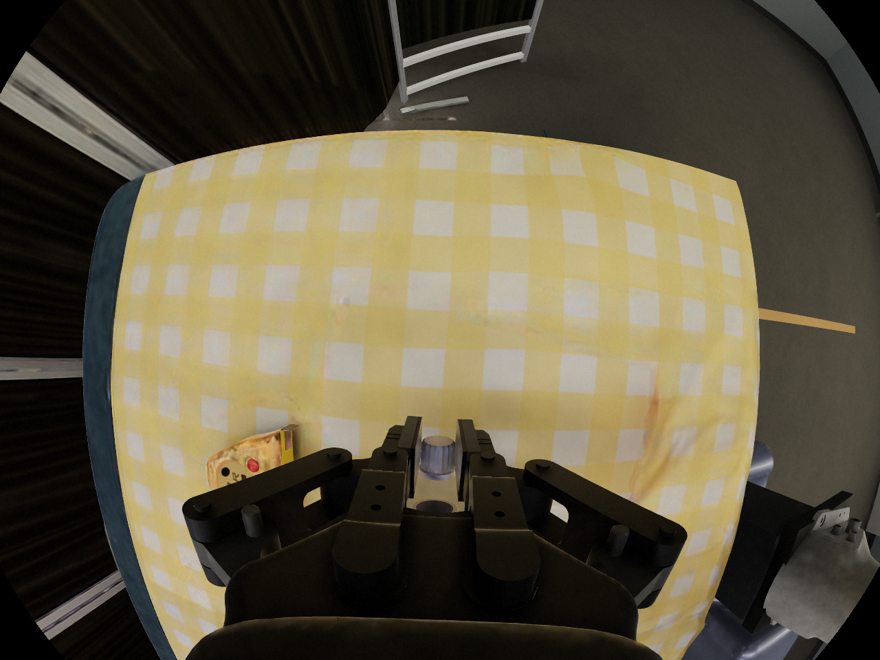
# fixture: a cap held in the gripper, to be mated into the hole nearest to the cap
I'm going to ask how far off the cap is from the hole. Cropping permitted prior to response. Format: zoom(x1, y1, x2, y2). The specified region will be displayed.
zoom(360, 410, 500, 550)
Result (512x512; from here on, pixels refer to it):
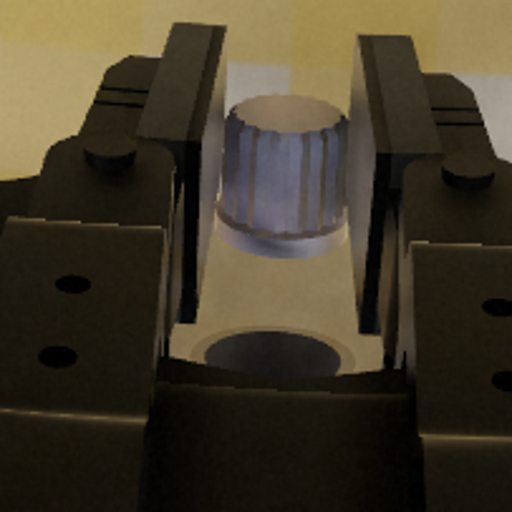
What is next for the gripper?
Swing the cap's rear end 6° to the far side, pivoting on its leading end. Then slide it straight in.
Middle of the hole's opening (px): x=273, y=358
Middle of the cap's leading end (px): x=281, y=228
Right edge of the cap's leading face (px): x=348, y=231
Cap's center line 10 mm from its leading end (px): x=285, y=158
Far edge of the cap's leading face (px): x=282, y=200
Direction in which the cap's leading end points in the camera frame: [-0.05, 1.00, 0.05]
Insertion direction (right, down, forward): [-0.04, 1.00, -0.06]
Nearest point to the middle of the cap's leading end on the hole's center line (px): x=279, y=227
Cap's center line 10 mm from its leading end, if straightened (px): x=284, y=155
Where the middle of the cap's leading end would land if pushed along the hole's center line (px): x=275, y=360
